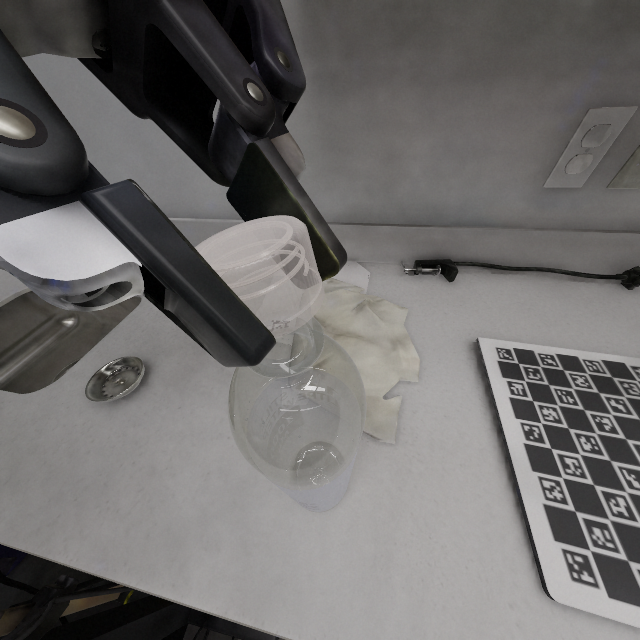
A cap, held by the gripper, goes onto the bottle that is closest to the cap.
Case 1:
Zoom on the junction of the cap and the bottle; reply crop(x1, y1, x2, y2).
crop(160, 190, 390, 420)
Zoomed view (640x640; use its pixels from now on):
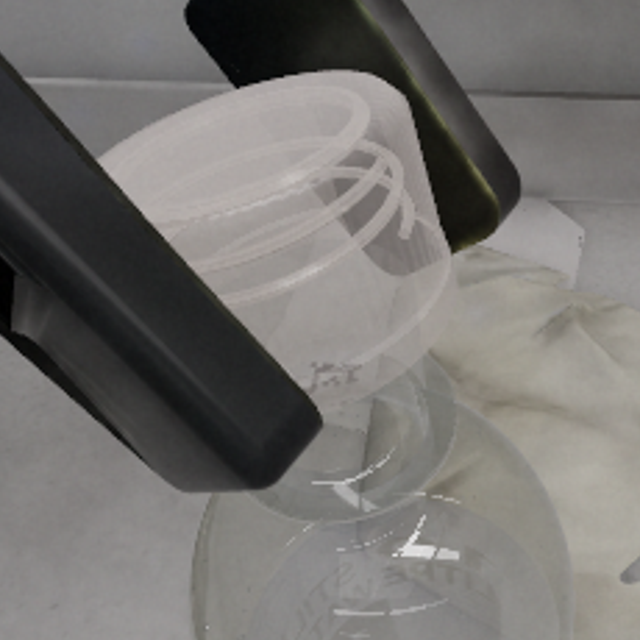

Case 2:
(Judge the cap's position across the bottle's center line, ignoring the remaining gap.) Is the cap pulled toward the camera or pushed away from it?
pulled

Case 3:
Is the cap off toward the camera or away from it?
toward

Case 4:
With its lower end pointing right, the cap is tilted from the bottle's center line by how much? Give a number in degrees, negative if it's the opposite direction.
8

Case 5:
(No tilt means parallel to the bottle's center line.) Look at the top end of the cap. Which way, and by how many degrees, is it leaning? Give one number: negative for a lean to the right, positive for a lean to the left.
+8°

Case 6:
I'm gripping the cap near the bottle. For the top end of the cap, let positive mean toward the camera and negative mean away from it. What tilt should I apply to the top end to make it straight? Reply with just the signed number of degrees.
7

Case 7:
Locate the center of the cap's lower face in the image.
[314, 313]

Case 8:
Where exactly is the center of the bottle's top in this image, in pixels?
[339, 407]

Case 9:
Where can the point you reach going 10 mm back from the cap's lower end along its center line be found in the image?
[276, 231]

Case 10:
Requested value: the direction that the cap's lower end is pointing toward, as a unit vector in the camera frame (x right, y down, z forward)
[0.22, 0.72, 0.66]

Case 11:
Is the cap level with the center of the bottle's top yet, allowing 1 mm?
no

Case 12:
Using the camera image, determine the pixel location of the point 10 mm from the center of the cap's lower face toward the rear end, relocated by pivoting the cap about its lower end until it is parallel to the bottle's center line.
[292, 234]

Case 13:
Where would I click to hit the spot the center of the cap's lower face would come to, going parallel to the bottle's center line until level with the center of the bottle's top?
[345, 428]
